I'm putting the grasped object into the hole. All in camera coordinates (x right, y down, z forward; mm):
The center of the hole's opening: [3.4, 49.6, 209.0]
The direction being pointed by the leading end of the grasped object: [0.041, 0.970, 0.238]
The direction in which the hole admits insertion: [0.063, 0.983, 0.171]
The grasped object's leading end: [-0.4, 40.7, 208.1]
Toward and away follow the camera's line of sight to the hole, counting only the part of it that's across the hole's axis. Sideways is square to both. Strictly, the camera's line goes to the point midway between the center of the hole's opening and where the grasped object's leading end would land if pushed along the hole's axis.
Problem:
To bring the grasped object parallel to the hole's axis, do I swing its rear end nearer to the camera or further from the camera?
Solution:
further
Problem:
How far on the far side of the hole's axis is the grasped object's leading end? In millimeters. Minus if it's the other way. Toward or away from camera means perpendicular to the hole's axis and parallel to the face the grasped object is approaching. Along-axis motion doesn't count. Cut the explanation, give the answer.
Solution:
0.6
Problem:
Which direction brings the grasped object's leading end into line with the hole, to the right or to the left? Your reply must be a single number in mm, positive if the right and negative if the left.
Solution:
3.2
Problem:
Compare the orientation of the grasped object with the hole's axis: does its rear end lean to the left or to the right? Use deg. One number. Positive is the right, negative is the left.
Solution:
1
